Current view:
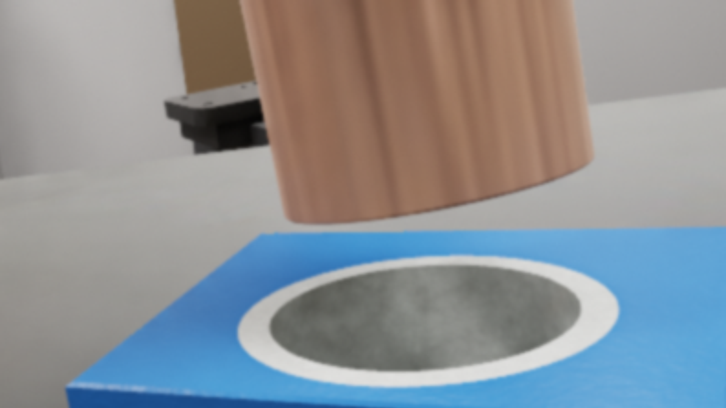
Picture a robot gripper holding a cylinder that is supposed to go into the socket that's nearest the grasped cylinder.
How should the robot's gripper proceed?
Tilt the cylinder's top 6 deg right and 6 deg closer to the camera, pivoting on its bottom. Shift the cylinder 3 mm left and 3 mm closer to the camera. Then guide it straight in.
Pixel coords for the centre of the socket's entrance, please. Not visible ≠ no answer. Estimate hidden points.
(419, 311)
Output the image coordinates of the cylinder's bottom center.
(433, 186)
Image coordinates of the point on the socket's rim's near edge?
(421, 371)
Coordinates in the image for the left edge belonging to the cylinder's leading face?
(285, 215)
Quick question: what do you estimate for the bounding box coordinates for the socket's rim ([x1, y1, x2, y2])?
[270, 264, 580, 371]
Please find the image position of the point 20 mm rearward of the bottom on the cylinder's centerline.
(409, 49)
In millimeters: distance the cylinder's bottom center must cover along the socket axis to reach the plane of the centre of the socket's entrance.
18 mm
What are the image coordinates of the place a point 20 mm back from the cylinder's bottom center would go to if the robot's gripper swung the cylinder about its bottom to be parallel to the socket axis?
(424, 47)
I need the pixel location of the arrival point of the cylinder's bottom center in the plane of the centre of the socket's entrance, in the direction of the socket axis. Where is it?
(440, 304)
